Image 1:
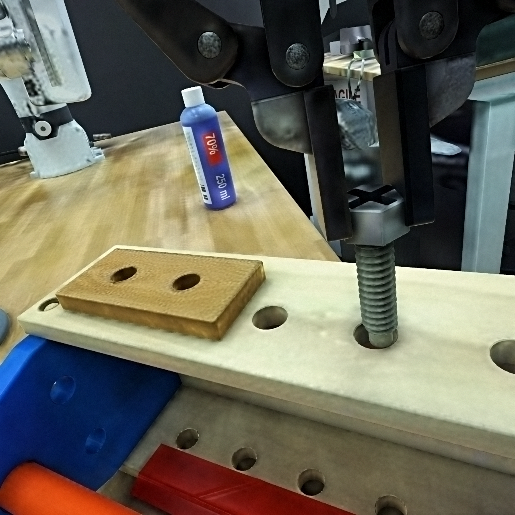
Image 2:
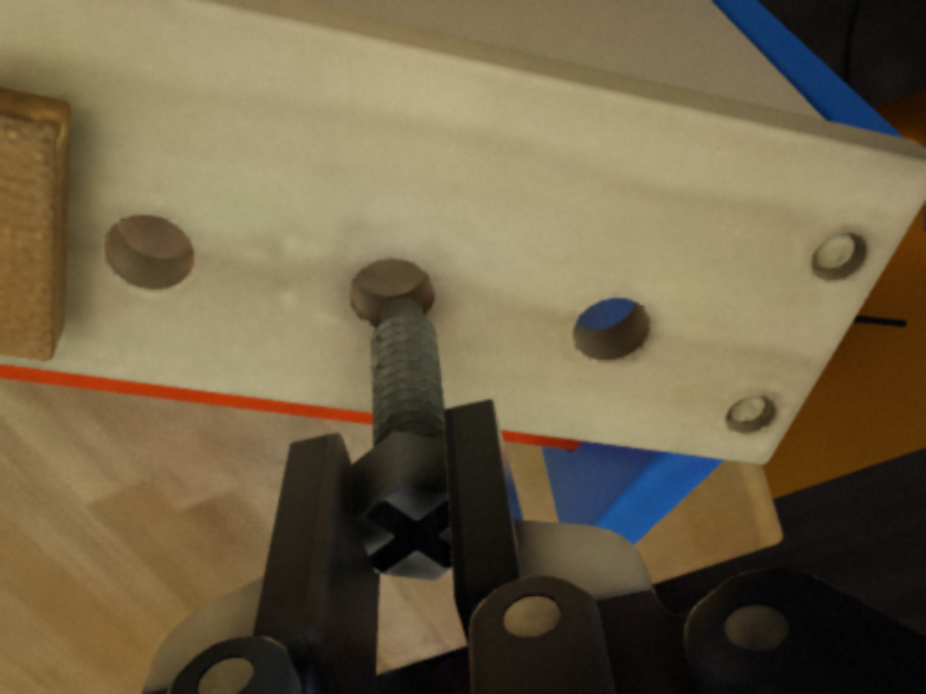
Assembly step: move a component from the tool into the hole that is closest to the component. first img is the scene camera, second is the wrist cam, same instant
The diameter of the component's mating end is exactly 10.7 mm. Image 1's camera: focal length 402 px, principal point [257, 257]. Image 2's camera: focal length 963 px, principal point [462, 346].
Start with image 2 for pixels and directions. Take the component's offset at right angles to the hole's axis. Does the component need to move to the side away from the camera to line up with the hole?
No
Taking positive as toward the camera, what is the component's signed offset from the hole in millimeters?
-4 mm
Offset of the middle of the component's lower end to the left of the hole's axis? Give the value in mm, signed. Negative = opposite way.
-2
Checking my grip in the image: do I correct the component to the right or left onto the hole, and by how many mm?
Left, 2 mm
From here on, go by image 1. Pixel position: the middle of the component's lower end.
[380, 340]
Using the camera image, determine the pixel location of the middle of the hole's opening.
[375, 333]
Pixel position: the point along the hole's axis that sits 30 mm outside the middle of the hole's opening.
[370, 258]
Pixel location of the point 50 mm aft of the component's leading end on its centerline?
[370, 200]
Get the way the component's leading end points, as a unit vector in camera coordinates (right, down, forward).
[0.20, 0.85, 0.48]
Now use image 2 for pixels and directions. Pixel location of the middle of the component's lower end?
[402, 313]
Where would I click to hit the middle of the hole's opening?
[392, 295]
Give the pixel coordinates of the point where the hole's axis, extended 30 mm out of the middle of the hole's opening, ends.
[400, 409]
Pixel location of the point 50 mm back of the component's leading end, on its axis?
[416, 528]
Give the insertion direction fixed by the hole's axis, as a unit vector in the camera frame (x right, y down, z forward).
[-0.10, -0.60, 0.79]
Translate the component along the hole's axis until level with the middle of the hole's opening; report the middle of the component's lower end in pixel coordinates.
[402, 312]
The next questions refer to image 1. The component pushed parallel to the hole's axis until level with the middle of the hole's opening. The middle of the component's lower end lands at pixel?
[380, 341]
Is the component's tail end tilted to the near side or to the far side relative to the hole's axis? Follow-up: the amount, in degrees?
Far side, 1°
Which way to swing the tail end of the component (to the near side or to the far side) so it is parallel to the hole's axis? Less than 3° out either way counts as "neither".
neither
